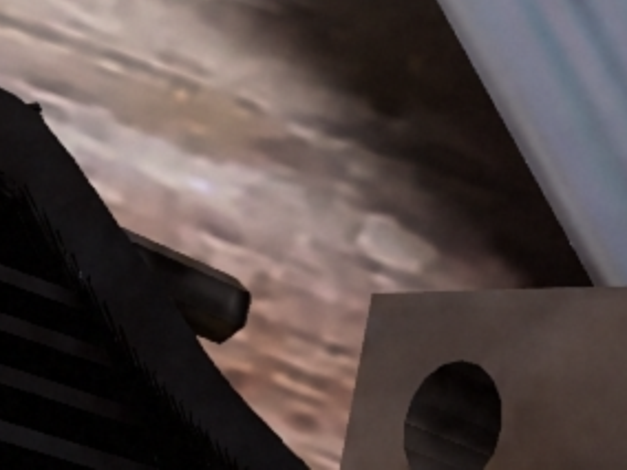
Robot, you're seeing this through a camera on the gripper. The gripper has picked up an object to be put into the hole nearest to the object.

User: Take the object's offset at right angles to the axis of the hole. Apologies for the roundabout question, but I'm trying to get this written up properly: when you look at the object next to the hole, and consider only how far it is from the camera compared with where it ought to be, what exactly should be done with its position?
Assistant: Move it closer to the camera

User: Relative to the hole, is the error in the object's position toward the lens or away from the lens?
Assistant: Away from the lens

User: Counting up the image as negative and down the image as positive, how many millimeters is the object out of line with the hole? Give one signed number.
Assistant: -2 mm
